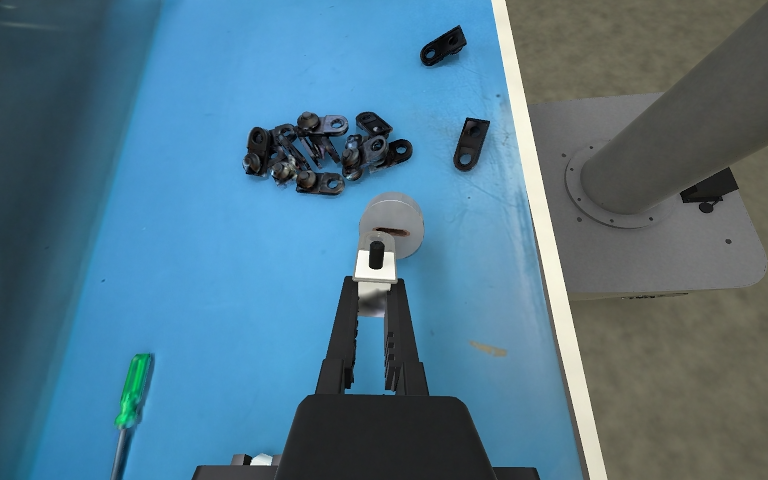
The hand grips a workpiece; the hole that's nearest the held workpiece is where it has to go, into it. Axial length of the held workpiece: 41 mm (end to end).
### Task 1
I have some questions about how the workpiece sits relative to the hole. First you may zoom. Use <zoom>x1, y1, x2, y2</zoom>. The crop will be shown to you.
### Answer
<zoom>270, 150, 420, 300</zoom>
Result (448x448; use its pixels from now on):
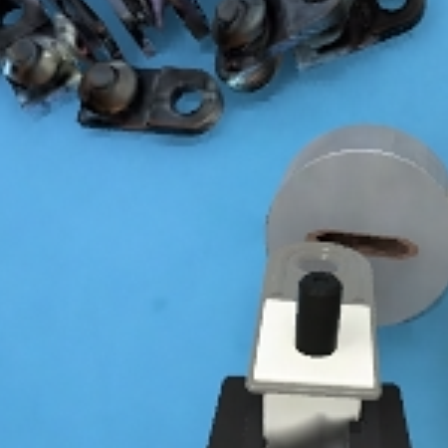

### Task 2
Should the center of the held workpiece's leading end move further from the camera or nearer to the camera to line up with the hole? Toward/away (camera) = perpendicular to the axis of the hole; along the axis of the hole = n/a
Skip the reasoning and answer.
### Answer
Further

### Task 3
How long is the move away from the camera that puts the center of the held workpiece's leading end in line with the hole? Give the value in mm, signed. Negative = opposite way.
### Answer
9.5

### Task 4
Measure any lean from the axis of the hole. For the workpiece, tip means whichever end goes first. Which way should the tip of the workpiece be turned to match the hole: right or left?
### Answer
Right

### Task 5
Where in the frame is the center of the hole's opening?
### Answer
(362, 244)

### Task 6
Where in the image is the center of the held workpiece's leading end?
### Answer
(320, 243)

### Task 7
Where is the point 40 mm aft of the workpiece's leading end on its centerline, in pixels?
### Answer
(313, 389)

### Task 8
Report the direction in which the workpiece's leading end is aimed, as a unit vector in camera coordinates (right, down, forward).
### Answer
[0.00, -0.49, 0.87]

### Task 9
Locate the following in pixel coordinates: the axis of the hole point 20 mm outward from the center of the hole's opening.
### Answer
(355, 291)

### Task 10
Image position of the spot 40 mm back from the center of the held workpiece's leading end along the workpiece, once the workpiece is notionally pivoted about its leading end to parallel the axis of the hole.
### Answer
(285, 378)

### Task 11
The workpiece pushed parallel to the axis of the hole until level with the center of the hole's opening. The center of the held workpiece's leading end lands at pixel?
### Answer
(332, 193)

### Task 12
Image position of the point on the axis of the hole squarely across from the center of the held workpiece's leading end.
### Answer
(354, 300)
